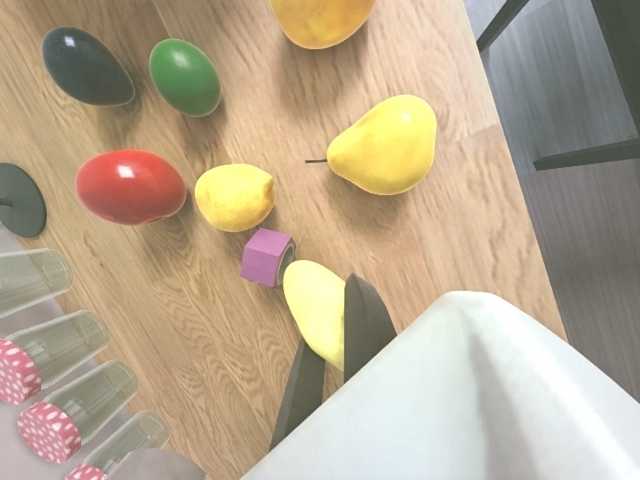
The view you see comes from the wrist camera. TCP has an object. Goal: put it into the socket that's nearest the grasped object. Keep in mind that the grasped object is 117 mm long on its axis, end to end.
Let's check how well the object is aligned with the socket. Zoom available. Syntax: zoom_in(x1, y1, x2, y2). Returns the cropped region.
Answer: zoom_in(250, 210, 400, 360)
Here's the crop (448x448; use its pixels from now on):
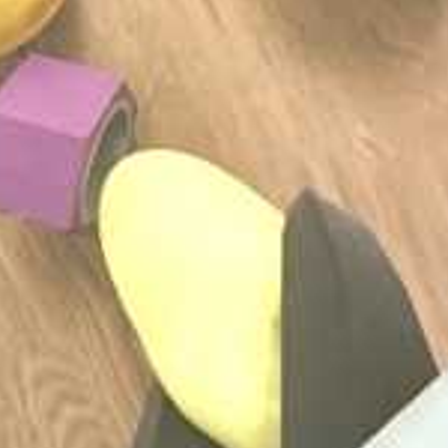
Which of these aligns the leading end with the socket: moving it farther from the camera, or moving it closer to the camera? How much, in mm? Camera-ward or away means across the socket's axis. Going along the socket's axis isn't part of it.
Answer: Unclear from this view: probably between 8.0 mm closer and 8.0 mm farther. I'd look again from closer, or from another side.
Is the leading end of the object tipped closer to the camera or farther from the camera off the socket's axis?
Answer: Farther
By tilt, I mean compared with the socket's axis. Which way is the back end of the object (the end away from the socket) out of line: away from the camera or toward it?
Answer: Toward it
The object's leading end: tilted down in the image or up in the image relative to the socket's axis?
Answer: Up
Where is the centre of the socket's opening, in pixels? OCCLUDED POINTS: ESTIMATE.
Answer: [107, 161]
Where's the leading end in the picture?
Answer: [121, 165]
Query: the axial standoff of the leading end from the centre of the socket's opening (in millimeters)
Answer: 6.0
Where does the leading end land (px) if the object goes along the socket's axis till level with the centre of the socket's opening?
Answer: [104, 160]
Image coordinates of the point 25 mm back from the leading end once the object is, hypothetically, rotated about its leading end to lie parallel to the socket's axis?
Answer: [194, 186]
